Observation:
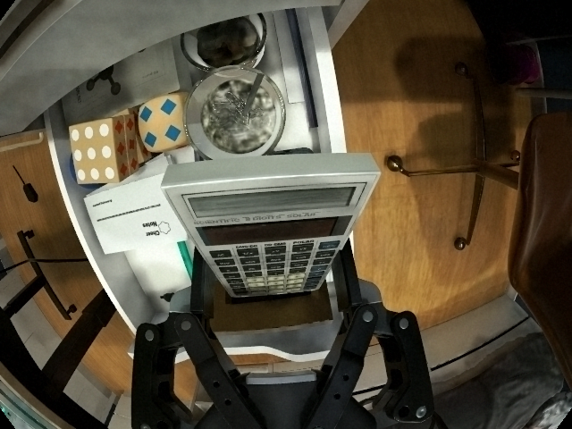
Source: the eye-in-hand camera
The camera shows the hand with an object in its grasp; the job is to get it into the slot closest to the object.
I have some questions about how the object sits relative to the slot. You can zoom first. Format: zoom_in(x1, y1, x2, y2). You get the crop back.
zoom_in(90, 90, 390, 390)
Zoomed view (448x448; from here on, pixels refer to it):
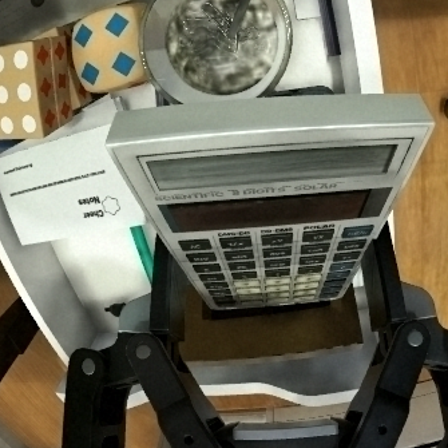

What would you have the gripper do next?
Tilt the object's tail end 9° left, pivoting on its leading end. Move the object 8.3 mm left. Then push it straight in.
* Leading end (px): x=275, y=296
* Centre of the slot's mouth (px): x=264, y=301
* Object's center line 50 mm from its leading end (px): x=274, y=263
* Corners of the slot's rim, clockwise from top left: x=201, y=295, x=327, y=279, x=331, y=305, x=202, y=321
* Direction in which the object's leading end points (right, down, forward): [-0.03, 0.55, 0.83]
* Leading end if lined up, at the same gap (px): x=260, y=297
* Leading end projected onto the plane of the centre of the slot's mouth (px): x=278, y=300
